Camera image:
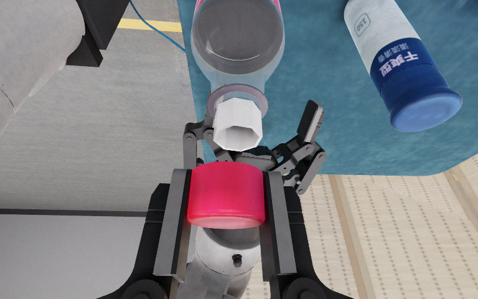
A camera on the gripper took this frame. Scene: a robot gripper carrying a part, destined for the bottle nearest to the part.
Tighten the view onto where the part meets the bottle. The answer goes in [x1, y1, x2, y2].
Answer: [140, 80, 330, 270]
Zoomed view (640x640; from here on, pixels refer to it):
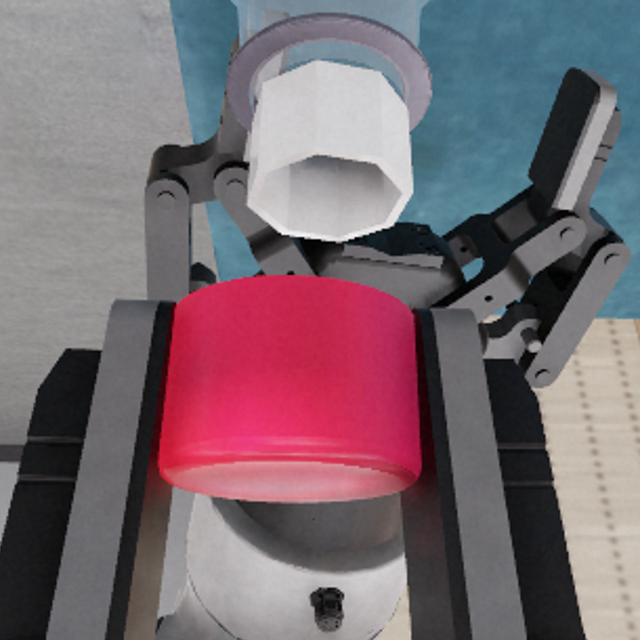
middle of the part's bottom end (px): [294, 325]
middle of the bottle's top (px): [328, 198]
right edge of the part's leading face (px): [414, 327]
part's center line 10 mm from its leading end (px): [291, 404]
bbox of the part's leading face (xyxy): [172, 275, 415, 363]
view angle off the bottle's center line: 56°
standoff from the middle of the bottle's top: 23 mm
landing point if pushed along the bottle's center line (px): [298, 174]
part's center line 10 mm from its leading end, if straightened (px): [292, 403]
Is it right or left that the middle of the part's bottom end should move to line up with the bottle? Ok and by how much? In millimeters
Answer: 4 mm right
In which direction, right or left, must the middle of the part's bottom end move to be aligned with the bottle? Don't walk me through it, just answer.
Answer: right
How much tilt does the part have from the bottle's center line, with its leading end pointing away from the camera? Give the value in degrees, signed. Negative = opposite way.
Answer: -4
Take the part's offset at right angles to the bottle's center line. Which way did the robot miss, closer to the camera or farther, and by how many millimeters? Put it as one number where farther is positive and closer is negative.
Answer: -6 mm
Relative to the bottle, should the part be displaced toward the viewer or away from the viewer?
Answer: Away from the viewer
